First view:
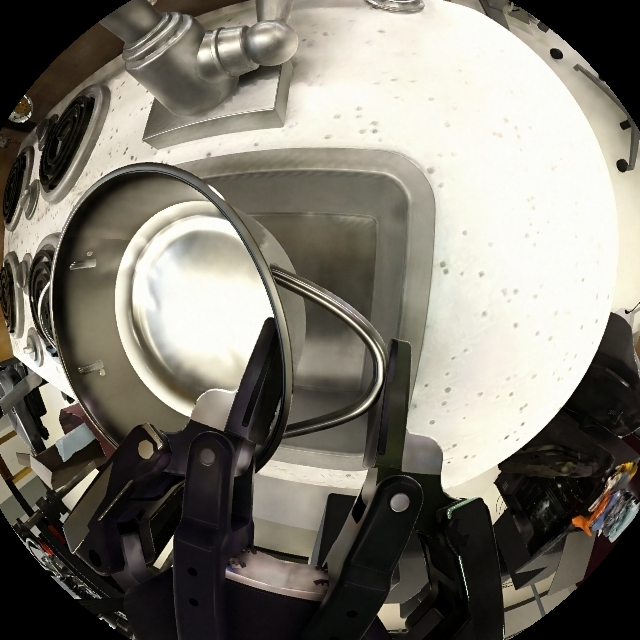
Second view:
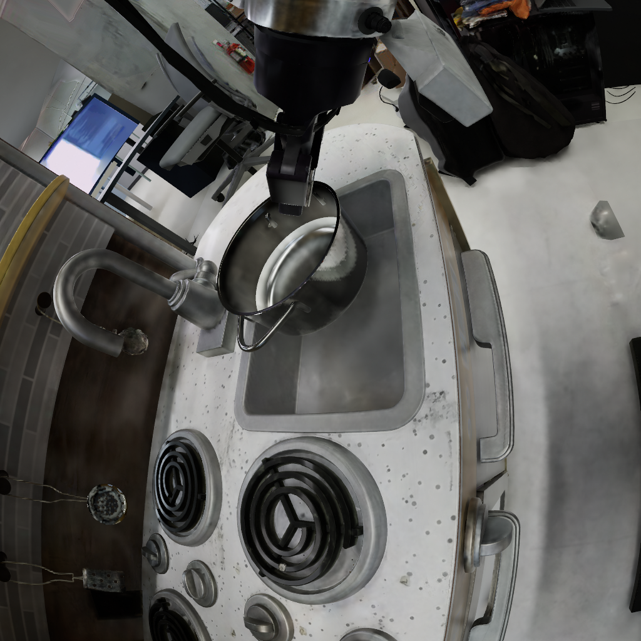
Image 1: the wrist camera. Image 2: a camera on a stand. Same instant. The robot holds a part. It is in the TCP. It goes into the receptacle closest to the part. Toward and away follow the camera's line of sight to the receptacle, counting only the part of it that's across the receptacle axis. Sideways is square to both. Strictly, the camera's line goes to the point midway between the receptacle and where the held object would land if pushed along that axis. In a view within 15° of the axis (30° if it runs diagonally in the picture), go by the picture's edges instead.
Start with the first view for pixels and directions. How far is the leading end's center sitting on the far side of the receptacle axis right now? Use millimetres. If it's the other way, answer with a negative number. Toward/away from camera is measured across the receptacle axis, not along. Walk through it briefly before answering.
The first view: leading end at (203,314), receptacle at (194,314)
The second view: leading end at (314,278), receptacle at (317,288)
Let g be the gap along the axis, d the offset away from the first view's camera, and s the offset downward in the first view
s ≈ 1.6 mm
In the first view it looks -4.8 mm out along the axis: 0.6 g + 0.8 d - 0.01 s = -4.8
In the second view it looks 7.8 mm out along the axis: 0.74 g - 0.61 d - 0.3 s = 7.8
Solving: g = 3.9 mm, d = -8.9 mm
Answer: -8.9

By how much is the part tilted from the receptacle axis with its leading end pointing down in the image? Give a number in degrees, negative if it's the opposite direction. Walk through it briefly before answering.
Leading end at (203,314)
50 mm back along its center line: (139,342)
If it were straight, that would be at (138,338)
The difference has a component of 3.5 px down in the image
At about 2.56 px/mm, that's 3.5 / 2.56 = 1.4 mm
Its tail end leans asin(1.4 / 50) = 2° that way, so its leading end points up in the image
Answer: -2
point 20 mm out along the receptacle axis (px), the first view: (173,322)
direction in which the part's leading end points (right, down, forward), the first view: [0.12, -0.23, 0.97]
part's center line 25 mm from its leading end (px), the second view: (298,265)
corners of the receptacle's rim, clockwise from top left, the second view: (272,227), (388,174), (404,408), (241,415)
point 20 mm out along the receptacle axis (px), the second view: (304,278)
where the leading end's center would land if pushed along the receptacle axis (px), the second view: (317,280)
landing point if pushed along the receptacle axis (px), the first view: (206,313)

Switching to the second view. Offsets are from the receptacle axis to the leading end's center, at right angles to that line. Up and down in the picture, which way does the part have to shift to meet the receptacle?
Down
